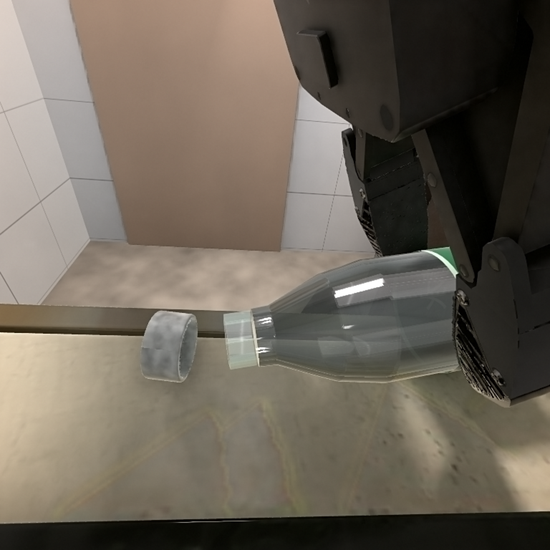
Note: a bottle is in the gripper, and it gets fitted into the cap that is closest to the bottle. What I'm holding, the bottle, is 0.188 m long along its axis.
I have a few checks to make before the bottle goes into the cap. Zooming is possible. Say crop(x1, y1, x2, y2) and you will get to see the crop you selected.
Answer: crop(130, 230, 400, 500)
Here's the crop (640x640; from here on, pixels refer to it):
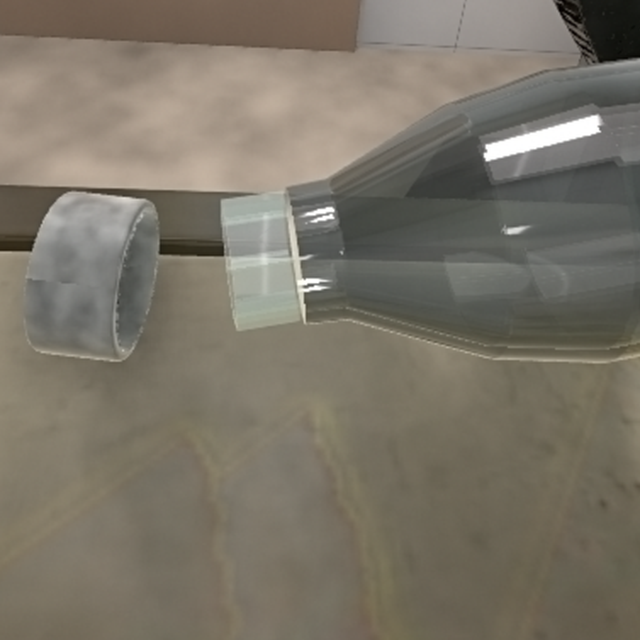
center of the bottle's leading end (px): x=229, y=264
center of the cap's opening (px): x=138, y=279
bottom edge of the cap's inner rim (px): x=125, y=351
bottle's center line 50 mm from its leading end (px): x=490, y=224
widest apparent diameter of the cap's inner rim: 141 px
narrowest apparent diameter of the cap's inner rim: 33 px
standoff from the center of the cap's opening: 16.4 mm
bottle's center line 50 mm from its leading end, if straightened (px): x=501, y=295
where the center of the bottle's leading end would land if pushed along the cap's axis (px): x=140, y=254
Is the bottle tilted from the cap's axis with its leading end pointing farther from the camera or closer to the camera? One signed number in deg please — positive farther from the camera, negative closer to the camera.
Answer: -4.9
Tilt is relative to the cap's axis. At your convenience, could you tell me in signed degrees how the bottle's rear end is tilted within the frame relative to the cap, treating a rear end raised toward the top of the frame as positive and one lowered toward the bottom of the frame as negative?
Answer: +15.3°
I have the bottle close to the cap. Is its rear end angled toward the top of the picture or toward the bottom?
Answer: Top
